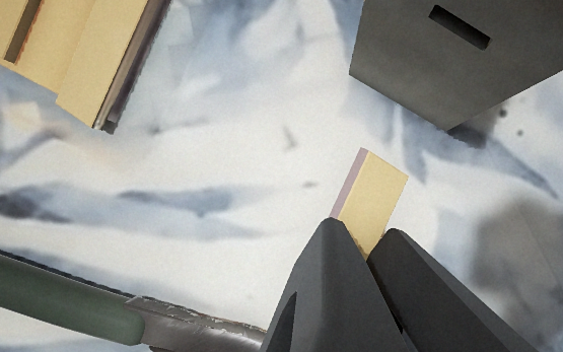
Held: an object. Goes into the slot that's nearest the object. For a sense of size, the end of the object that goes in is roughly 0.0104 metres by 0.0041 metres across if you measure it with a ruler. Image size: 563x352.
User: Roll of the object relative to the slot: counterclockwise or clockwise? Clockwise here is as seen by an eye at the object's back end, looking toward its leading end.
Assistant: clockwise

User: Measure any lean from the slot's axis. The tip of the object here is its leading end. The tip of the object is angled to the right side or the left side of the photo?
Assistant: It is angled to the left side.

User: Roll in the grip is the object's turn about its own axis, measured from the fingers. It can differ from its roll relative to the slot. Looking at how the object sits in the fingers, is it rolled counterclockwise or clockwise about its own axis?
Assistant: clockwise

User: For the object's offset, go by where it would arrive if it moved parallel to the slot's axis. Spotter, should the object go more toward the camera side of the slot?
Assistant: Yes

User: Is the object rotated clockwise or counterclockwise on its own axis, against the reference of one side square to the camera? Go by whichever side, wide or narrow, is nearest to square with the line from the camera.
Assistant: clockwise

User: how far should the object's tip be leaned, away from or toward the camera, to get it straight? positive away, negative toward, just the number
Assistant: +7°

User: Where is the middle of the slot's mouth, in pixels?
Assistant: (460, 28)

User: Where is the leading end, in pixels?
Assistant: (387, 159)

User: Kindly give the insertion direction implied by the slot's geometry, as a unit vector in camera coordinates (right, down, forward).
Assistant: [0.48, -0.87, -0.08]

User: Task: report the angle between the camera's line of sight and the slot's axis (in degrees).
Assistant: 63

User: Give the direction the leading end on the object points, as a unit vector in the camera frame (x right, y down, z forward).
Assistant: [0.41, -0.89, -0.20]

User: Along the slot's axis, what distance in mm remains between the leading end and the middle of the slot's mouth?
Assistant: 22.9 mm

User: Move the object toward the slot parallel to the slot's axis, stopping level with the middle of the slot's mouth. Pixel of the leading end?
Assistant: (450, 45)

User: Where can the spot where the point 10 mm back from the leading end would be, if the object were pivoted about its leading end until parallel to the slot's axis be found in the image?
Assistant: (360, 207)
